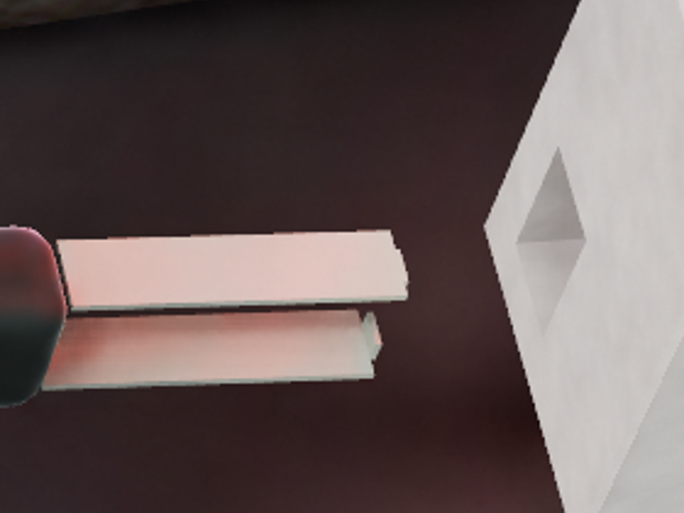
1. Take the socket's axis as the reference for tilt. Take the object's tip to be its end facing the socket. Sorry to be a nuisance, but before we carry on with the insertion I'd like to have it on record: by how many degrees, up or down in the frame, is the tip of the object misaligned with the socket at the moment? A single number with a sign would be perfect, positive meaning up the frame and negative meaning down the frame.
-2°
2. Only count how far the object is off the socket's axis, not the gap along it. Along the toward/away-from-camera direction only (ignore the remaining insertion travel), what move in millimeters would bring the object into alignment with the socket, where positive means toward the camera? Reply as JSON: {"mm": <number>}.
{"mm": -6.0}
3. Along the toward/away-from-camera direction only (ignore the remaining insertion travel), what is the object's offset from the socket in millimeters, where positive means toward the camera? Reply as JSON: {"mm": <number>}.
{"mm": 6.0}
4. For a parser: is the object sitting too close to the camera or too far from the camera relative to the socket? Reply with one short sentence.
It is too close to the camera.
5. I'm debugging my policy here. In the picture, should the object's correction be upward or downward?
Upward
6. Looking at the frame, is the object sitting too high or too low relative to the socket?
Too low
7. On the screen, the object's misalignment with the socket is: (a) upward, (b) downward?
(b) downward
